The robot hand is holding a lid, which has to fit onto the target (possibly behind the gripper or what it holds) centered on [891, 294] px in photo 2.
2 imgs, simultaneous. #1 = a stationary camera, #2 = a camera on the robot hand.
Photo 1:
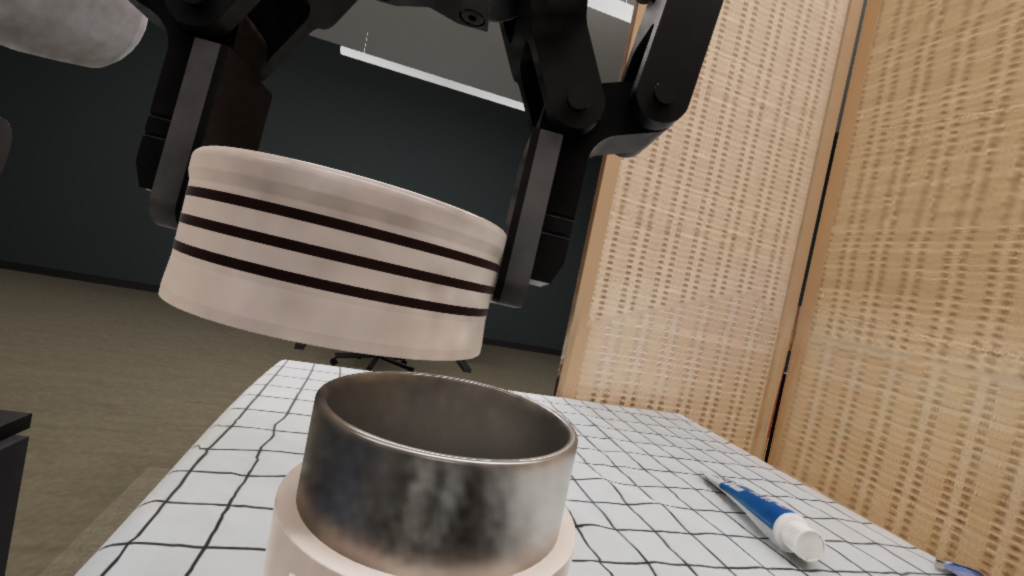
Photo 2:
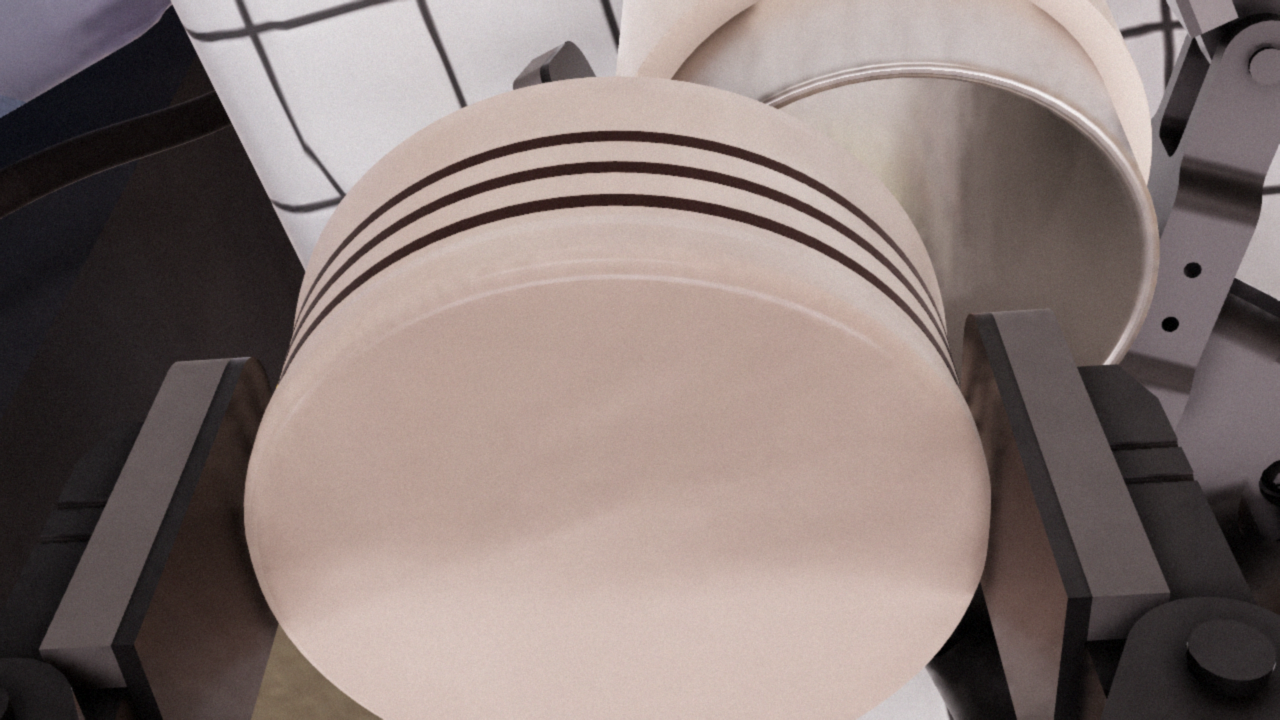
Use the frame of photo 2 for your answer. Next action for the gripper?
Tilt the lid's tail end 2° to the left, pivoting on its leading end. Move the lid 27.7 mm to the right and 3.4 mm further from the camera. Then guide it straight on.
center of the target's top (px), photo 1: (451, 406)
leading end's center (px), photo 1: (337, 320)
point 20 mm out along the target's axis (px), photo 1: (470, 315)
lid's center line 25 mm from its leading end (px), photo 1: (364, 207)
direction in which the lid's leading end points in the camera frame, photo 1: [-0.23, 0.97, 0.00]
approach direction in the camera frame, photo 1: [-0.20, 0.98, 0.03]
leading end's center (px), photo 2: (620, 363)
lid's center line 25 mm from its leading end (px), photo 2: (618, 547)
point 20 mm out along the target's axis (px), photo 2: (911, 423)
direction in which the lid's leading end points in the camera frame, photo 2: [0.00, -0.63, 0.78]
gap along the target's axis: 13.2 mm
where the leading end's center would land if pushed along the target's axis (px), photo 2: (626, 282)
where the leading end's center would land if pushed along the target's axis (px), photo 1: (325, 379)
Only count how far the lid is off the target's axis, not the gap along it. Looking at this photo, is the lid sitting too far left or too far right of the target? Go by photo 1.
It's sitting too far left.
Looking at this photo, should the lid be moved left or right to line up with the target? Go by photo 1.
It should be moved right.
